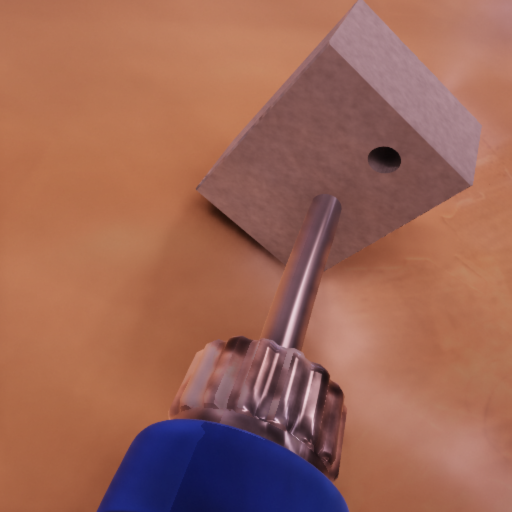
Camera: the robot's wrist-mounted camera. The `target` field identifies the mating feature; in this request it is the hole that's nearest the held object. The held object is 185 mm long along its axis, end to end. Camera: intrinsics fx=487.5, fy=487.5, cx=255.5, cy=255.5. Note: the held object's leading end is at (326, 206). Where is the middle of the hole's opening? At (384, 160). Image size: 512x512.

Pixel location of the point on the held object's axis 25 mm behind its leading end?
(305, 274)

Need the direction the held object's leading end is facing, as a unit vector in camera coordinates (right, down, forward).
[0.28, -0.65, 0.70]

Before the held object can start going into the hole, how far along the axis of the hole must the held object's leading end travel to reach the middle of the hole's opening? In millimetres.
27.0 mm

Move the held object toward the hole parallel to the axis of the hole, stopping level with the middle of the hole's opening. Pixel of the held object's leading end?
(352, 149)

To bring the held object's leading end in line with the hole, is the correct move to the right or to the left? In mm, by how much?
9.4 mm right

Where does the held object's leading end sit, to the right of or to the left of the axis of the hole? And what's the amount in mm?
9.4 mm left

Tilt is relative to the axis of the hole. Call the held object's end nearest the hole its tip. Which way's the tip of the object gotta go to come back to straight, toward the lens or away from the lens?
Toward

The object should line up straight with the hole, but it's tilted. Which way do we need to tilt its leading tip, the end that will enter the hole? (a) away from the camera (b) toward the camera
b

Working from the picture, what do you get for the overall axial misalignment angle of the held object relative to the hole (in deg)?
7
